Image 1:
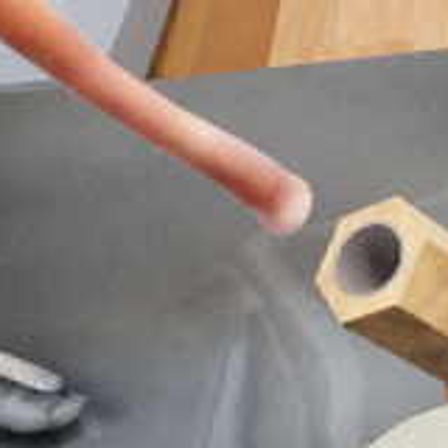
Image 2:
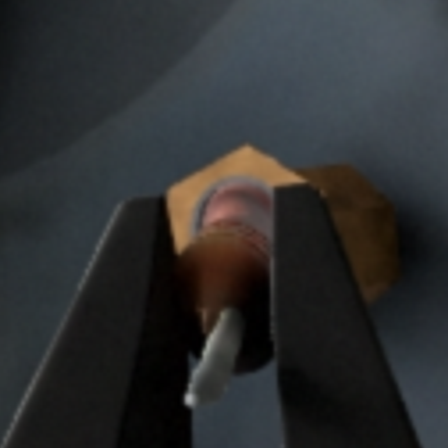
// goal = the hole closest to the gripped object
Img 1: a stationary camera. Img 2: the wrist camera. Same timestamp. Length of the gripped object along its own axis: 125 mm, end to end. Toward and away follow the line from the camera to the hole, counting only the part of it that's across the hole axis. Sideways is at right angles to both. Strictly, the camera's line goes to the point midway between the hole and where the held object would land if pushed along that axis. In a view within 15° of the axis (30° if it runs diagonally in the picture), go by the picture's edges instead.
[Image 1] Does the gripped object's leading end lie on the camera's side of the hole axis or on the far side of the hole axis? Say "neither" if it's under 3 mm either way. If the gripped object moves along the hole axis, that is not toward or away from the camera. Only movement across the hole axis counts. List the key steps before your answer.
Leading end at (293, 212), hole at (368, 259)
Gap along the axis ≈ 19.7 mm
Pushed straight in, it lands at (367, 259)
Its miss has a component of 1.1 px away from the camera
Scale that way ≈ 3.97 px/mm
Offset = 1.1 / 3.97 = 0.3 mm
Final answer: neither
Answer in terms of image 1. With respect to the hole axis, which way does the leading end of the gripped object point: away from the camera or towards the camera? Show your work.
If it were straight, the gripped object would be seen about 50° from end-on
It's seen about 58° from end-on
Its tail end leans 58 - 50 = 8° away from the camera, so its leading end points towards the camera
Final answer: Towards
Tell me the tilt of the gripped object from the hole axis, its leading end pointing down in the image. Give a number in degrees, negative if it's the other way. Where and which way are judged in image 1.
3
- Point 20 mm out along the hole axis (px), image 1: (292, 212)
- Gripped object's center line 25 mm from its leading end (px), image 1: (176, 128)
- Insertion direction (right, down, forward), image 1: [0.58, 0.29, 0.76]
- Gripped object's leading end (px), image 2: (246, 227)
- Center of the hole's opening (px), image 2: (246, 236)
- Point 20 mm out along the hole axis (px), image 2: (246, 225)
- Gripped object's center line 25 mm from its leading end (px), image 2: (243, 242)
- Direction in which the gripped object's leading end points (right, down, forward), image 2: [0.04, 0.18, 0.98]
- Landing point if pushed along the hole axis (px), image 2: (246, 238)
